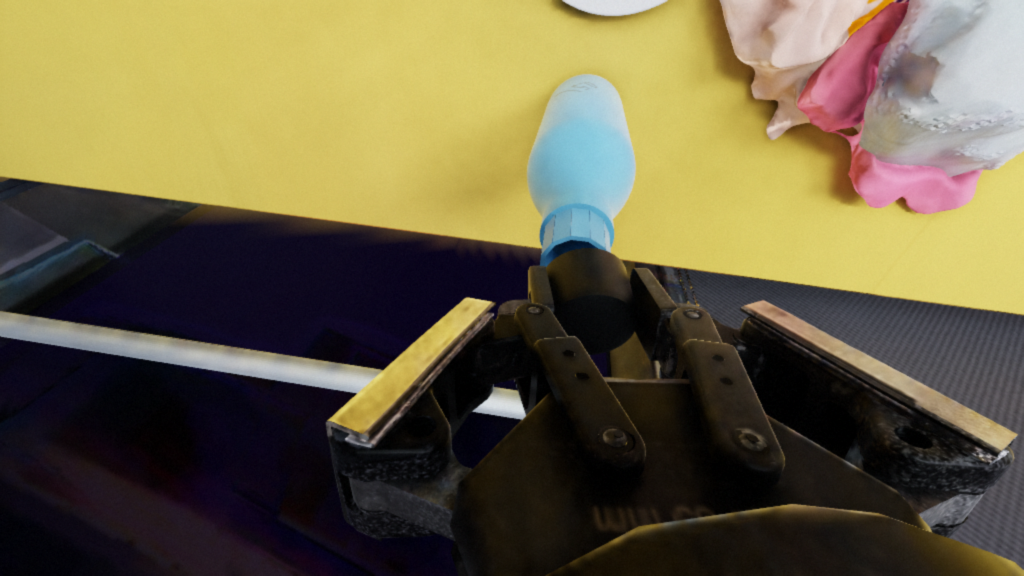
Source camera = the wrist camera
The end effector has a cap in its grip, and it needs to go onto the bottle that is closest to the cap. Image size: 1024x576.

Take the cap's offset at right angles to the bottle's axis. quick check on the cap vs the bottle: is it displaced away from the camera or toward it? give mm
away from the camera, 3.9 mm
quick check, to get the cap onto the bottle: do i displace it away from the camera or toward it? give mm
toward the camera, 3.9 mm
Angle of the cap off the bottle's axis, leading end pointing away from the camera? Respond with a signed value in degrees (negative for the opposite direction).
-5
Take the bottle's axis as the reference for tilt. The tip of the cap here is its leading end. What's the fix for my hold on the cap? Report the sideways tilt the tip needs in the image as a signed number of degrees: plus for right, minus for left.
7°
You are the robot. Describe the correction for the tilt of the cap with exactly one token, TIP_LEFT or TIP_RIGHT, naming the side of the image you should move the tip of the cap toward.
TIP_RIGHT
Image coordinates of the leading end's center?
(583, 281)
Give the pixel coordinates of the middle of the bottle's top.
(574, 266)
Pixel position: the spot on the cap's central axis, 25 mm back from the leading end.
(590, 324)
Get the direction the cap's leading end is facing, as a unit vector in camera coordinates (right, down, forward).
[0.01, -0.69, 0.73]
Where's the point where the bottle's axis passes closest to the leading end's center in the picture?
(574, 274)
